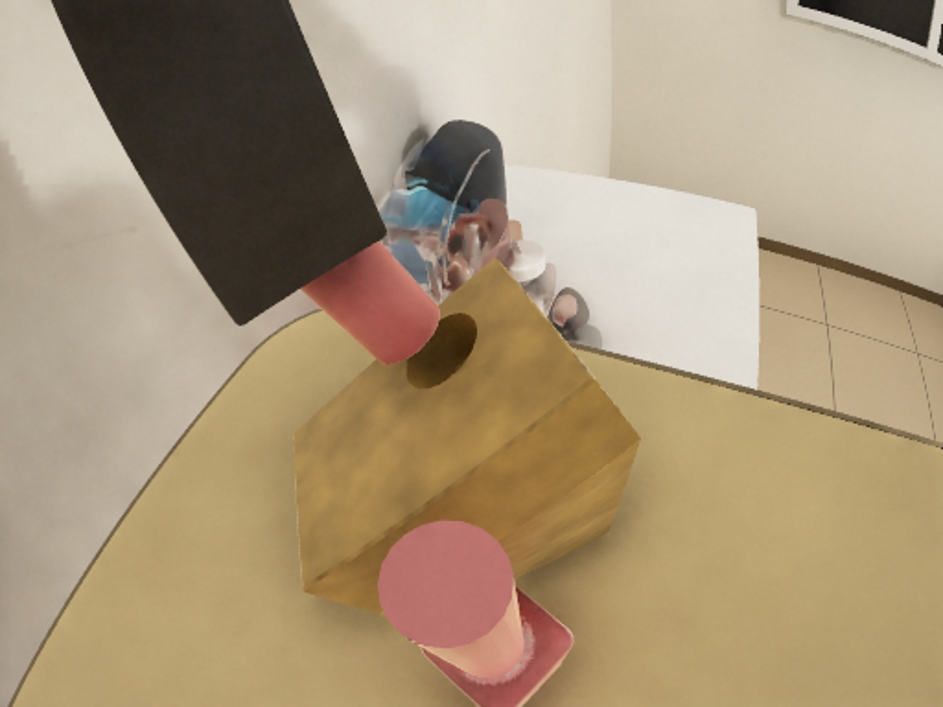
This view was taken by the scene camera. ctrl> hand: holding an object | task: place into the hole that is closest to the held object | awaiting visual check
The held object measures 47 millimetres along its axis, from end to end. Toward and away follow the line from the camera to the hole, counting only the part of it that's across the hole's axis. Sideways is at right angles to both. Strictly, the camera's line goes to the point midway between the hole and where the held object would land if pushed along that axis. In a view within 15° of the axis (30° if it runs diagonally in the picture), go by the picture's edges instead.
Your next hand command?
Tilt the object's tail end 4 deg down in the image, pivoting on its leading end. Shift the object 2 mm up in the image. Then guide it straight in.
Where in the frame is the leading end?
x=410, y=335
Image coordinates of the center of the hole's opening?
x=440, y=349
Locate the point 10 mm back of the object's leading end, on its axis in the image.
x=377, y=301
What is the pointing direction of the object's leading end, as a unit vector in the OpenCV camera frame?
[0.52, 0.59, 0.62]
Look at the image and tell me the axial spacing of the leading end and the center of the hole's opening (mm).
7
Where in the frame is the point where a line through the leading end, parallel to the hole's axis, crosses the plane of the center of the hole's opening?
x=434, y=356
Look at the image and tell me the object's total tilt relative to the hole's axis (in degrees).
5
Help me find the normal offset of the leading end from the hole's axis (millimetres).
2
